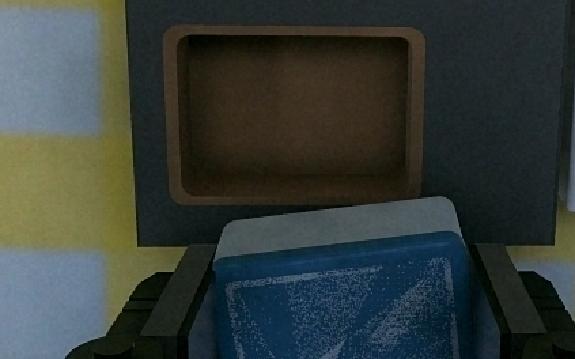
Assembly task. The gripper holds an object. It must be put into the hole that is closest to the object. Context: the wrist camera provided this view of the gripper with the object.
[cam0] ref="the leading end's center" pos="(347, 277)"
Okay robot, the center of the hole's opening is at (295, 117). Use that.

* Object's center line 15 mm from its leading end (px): (346, 324)
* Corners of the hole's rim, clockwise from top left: (175, 34), (413, 36), (408, 196), (181, 196)
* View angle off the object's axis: 31°
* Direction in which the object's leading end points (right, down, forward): [-0.04, -0.25, 0.97]
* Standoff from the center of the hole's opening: 6.1 mm
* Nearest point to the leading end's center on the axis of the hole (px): (293, 128)
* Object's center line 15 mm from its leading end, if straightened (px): (346, 322)
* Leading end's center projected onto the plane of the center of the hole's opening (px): (347, 262)

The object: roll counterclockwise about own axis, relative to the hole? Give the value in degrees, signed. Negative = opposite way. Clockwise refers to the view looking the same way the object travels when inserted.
+7

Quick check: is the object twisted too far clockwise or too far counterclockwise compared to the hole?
counterclockwise

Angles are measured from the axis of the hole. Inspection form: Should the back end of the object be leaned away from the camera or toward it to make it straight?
The back end should be leaned 2° toward the camera.

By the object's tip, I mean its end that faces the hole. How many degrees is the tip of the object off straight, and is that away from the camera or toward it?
2°, toward the camera

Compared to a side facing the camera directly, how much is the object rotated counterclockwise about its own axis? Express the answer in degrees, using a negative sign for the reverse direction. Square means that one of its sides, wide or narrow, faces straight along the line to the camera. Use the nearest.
+8

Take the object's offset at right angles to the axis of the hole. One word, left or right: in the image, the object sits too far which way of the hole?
right

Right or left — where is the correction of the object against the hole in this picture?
Left

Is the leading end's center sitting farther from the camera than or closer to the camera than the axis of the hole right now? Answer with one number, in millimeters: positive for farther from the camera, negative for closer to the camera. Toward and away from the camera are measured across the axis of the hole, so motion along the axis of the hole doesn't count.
+28.6

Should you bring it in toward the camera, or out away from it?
In toward the camera

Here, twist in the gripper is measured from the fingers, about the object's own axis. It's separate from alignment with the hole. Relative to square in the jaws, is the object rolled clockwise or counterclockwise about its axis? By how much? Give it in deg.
Counterclockwise, 7°
